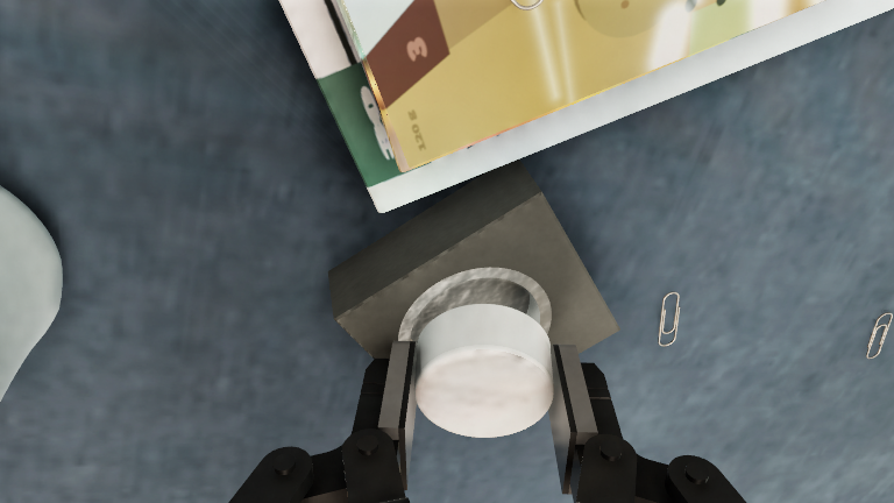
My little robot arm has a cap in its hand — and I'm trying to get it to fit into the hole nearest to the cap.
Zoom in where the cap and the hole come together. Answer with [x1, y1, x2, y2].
[350, 240, 590, 480]
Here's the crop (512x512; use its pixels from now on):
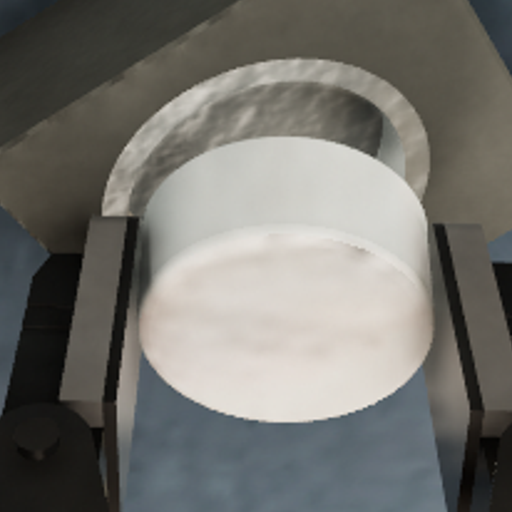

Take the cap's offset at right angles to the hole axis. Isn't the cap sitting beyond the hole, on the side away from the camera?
Yes

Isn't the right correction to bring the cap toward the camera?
Yes

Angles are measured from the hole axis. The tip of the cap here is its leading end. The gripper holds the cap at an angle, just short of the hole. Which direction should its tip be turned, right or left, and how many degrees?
Left, 15 degrees

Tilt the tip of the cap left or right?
Left

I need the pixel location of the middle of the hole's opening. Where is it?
[269, 196]

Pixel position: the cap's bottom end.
[283, 239]

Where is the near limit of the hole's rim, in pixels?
[229, 93]

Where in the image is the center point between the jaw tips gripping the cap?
[283, 295]

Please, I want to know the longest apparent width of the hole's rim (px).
286 px

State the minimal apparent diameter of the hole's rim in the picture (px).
205 px

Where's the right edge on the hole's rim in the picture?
[402, 144]

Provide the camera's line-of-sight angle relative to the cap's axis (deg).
47°

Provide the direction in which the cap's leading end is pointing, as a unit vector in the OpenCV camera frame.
[0.03, -0.62, 0.78]

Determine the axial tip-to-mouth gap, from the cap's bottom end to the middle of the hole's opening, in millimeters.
7.3 mm

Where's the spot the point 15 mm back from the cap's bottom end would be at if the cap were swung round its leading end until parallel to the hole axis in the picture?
[313, 316]

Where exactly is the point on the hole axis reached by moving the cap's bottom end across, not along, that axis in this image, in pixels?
[282, 230]
